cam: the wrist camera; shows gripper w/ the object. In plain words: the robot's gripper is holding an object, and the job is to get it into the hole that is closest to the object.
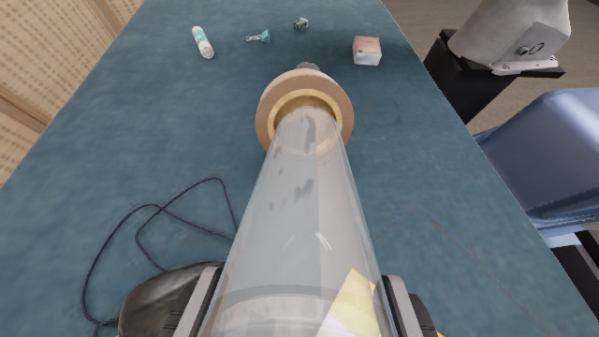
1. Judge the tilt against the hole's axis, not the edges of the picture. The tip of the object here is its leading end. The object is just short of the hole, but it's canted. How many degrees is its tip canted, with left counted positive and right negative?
-7°

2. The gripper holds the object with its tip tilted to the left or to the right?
The tip is tilted to the right.

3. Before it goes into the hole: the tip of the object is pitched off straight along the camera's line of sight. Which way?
Away from the lens

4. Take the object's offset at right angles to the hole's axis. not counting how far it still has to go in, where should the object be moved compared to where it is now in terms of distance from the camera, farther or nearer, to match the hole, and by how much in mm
nearer, 4.5 mm

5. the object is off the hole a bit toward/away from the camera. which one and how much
away, 4.5 mm
